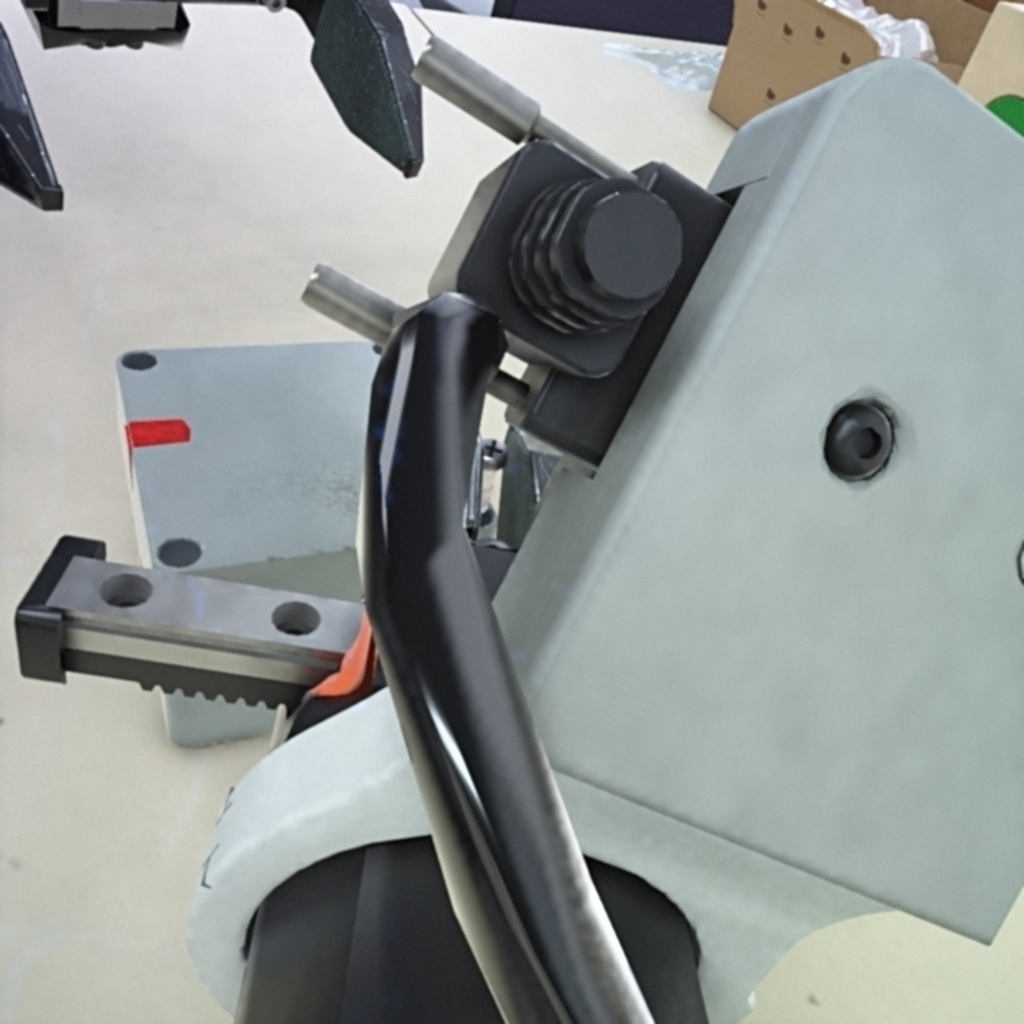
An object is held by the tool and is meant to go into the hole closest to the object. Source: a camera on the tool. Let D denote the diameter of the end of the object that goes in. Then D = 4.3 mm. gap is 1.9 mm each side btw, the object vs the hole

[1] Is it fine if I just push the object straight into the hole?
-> No. Tilt the object's back end 20 degrees away from the camera, pivoting on its bottom. Then guide it straight in.
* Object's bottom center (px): (478, 506)
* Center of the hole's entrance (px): (475, 514)
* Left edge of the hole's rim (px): (457, 510)
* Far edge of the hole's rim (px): (478, 502)
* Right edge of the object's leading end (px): (487, 508)
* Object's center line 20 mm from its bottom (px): (489, 459)
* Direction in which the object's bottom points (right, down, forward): [-0.15, 0.48, 0.87]
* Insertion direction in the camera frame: [-0.19, 0.74, 0.64]
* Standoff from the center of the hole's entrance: 2.6 mm
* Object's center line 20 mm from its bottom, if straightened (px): (494, 435)
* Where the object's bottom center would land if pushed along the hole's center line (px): (476, 515)
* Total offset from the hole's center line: 0.5 mm
